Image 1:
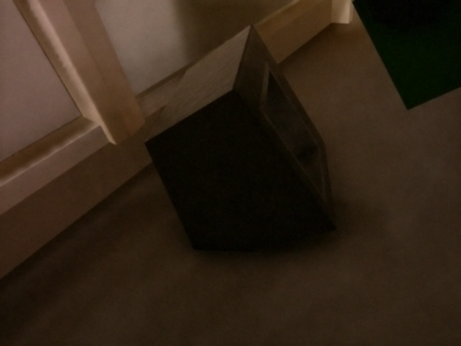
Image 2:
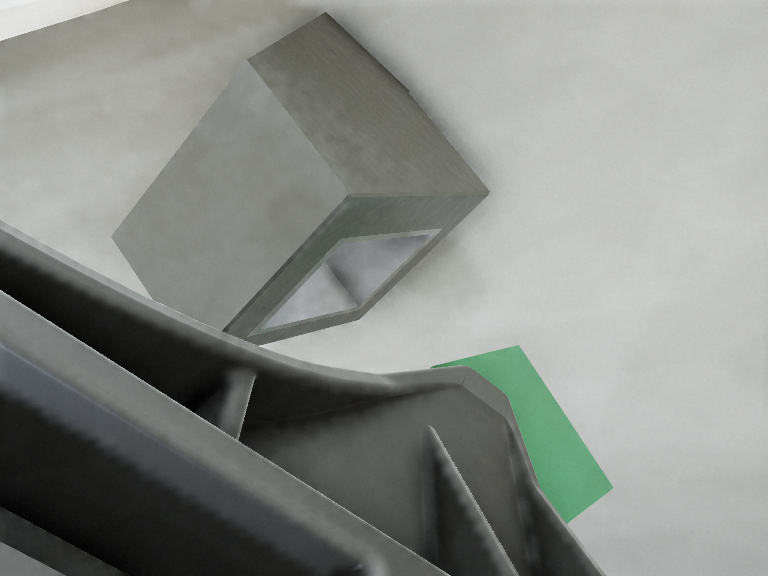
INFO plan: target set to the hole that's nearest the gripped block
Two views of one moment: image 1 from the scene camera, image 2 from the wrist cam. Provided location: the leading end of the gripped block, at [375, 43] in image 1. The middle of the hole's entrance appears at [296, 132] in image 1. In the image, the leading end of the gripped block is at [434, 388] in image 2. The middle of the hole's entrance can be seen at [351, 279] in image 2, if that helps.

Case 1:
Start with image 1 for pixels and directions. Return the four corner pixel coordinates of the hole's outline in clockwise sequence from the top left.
[269, 70], [318, 146], [323, 195], [264, 112]

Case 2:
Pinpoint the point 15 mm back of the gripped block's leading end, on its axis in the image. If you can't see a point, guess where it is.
[429, 11]

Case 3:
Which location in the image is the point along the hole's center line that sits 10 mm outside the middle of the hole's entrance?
[321, 121]

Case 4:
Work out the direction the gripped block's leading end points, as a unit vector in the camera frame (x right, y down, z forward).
[-0.74, 0.35, 0.57]

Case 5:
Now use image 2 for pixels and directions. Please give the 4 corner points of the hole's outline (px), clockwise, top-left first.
[342, 243], [432, 233], [358, 306], [259, 329]

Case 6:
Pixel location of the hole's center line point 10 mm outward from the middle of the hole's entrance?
[376, 312]

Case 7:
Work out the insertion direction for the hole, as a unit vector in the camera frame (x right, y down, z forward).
[-0.58, -0.77, 0.24]

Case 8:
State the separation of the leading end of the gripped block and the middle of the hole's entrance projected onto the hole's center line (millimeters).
34.2 mm

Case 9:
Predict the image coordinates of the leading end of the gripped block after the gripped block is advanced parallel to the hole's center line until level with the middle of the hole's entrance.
[341, 262]

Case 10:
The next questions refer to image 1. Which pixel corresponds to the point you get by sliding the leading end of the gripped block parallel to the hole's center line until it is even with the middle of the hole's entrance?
[279, 95]

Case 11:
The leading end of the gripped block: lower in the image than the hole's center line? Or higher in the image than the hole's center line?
Higher

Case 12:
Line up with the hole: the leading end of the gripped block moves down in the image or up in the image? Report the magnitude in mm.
Down, 15.4 mm

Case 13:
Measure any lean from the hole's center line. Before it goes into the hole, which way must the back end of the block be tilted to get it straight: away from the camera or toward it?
The back end must be tilted 5° away from the camera.

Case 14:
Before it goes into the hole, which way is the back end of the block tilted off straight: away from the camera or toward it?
The back end is tilted 5° toward the camera.

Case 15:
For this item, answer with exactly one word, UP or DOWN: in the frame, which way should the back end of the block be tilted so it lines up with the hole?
DOWN
